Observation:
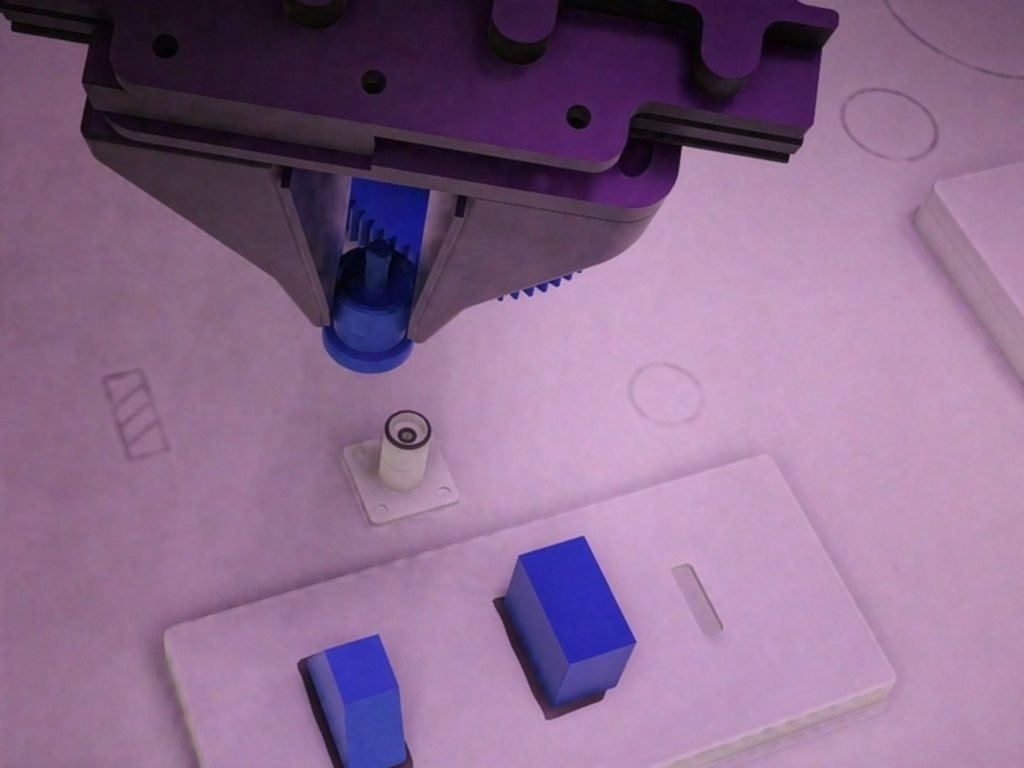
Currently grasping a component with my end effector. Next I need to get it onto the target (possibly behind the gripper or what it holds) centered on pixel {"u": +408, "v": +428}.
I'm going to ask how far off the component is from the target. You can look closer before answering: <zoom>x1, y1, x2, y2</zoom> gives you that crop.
<zoom>130, 230, 540, 640</zoom>
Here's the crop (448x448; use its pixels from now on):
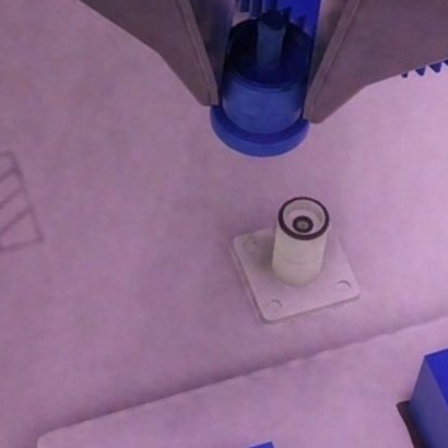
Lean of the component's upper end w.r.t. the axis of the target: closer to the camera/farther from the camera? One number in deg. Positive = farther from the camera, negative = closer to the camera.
0.1
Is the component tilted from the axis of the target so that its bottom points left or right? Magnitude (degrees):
0.2 degrees left
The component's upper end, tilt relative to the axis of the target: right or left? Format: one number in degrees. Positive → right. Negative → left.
0.2
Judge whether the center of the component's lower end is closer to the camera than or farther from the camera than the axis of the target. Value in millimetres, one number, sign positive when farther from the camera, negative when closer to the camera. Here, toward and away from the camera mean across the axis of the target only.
-6
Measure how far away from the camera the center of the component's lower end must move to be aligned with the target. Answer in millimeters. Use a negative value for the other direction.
6
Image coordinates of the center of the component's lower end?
(260, 118)
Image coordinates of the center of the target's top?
(303, 216)
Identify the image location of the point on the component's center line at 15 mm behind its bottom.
(268, 53)
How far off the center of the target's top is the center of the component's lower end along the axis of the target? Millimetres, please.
33 mm
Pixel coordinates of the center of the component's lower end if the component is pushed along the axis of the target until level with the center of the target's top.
(246, 243)
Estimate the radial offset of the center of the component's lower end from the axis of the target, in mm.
11
